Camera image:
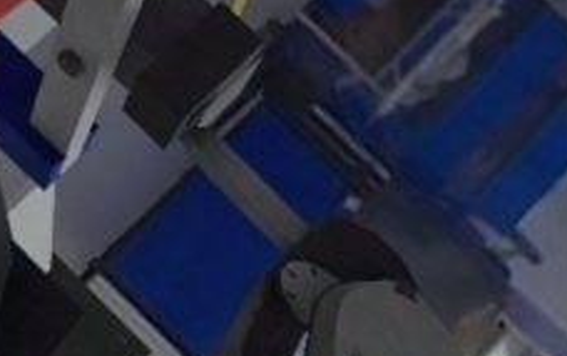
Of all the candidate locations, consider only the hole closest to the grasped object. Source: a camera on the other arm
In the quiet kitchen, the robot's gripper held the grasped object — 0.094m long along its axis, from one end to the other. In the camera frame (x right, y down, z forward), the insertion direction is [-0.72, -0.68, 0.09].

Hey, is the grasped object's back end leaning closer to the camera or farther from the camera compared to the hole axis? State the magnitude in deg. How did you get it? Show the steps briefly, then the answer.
If it were straight, the grasped object would be seen about 84° from end-on
It's seen about 83° from end-on
Its back end leans 84 - 83 = 1° closer to the camera, so its leading end points farther from the camera
Answer: 1 degree closer
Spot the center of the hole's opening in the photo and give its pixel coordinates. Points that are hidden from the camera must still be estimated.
(201,109)
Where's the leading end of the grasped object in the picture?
(190,133)
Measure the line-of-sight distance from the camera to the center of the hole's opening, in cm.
51.1 cm
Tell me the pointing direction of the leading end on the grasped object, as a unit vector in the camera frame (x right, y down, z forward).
[-0.71, -0.70, 0.12]
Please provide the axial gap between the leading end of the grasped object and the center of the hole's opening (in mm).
2.4
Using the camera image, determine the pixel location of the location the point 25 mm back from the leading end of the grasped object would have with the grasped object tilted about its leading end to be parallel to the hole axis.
(245,185)
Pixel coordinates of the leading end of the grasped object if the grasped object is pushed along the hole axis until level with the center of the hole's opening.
(185,128)
